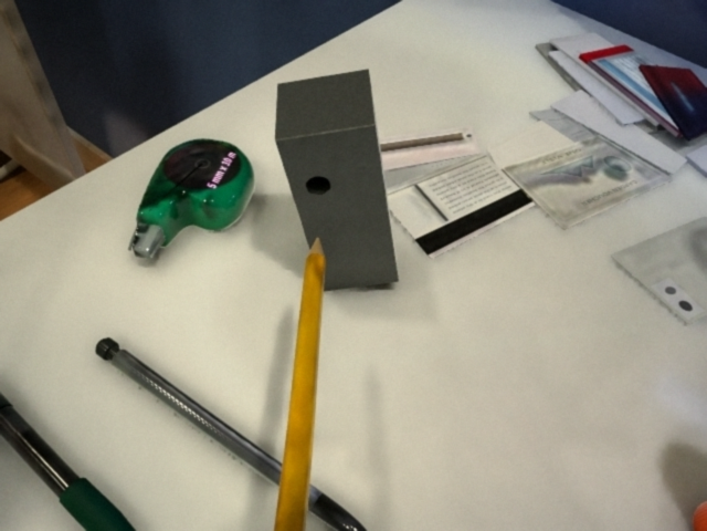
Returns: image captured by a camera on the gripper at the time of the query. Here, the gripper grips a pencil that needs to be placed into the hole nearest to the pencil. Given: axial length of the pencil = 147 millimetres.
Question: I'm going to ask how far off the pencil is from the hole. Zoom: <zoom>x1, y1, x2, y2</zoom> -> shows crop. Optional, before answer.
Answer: <zoom>230, 170, 430, 370</zoom>
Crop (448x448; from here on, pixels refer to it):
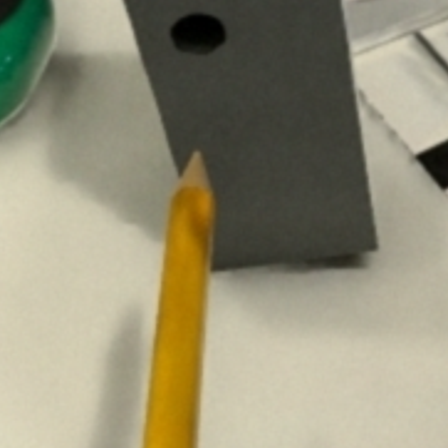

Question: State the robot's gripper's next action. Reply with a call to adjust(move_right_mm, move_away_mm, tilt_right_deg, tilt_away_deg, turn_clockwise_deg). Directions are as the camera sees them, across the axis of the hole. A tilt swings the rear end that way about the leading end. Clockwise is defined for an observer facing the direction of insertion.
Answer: adjust(0.5, -1.8, 4, 12, 0)

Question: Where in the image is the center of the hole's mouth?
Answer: x=198, y=34

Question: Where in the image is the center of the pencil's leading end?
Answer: x=197, y=152

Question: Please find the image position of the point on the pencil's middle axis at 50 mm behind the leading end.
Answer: x=178, y=360

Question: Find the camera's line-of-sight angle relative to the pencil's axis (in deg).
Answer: 36 degrees

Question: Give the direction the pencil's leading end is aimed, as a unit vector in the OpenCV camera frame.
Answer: [0.01, -0.62, 0.79]

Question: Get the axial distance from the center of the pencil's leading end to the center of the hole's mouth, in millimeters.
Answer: 27.1 mm

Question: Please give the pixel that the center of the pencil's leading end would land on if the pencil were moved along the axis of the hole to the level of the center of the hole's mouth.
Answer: x=195, y=42
